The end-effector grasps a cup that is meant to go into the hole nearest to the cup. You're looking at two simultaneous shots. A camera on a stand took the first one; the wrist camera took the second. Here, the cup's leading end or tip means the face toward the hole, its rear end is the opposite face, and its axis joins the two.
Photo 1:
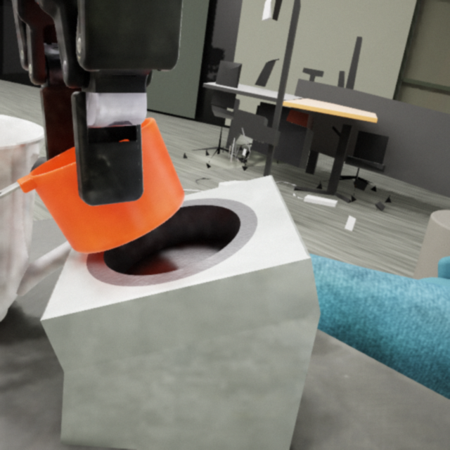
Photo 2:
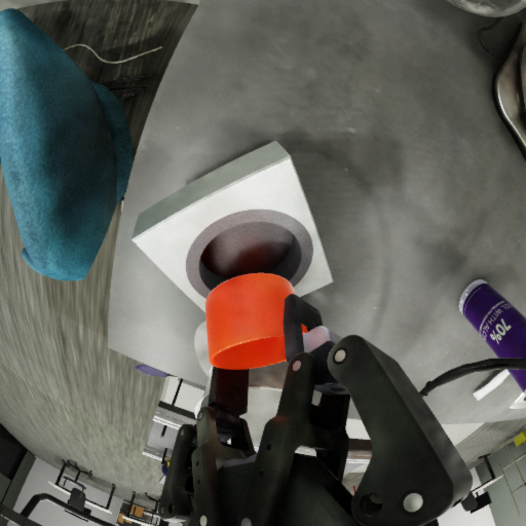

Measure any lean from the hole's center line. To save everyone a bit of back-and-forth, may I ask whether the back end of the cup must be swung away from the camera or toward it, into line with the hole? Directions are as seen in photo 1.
Toward

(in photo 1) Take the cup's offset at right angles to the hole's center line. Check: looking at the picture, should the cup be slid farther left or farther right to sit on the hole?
Farther right

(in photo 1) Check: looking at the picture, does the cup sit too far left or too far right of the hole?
Too far left

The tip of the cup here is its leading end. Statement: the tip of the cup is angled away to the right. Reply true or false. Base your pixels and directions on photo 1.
true

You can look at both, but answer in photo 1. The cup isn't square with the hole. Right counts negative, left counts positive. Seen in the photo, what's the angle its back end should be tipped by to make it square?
-8.4°

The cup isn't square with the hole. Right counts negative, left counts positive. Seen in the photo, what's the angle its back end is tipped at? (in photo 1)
8.4°

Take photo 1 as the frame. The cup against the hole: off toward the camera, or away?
away

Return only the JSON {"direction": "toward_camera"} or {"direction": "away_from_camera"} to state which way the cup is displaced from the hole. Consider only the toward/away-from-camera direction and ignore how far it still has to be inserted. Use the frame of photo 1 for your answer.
{"direction": "away_from_camera"}
